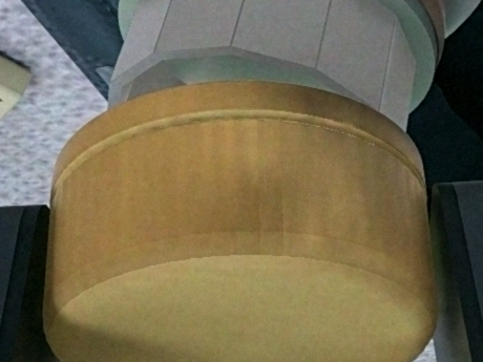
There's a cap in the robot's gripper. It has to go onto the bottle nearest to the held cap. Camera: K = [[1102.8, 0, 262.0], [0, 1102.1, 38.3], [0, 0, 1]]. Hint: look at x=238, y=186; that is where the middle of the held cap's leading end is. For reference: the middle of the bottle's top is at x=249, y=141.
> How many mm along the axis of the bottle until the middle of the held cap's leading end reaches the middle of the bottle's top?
6.4 mm
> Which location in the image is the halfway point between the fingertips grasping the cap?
x=244, y=288
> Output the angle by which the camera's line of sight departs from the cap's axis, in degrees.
59.7
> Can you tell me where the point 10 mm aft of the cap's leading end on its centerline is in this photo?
x=240, y=270
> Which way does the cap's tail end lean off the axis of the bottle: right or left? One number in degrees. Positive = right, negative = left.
+13.5
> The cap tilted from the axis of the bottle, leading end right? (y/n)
no
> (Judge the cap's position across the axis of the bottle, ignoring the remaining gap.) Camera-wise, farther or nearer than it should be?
Nearer
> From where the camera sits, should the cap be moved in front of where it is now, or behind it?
behind
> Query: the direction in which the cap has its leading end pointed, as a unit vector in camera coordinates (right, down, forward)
[-0.03, -0.79, 0.61]
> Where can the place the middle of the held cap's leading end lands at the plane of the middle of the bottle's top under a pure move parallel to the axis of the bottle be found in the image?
x=251, y=137
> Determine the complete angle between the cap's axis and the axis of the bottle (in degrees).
13.6
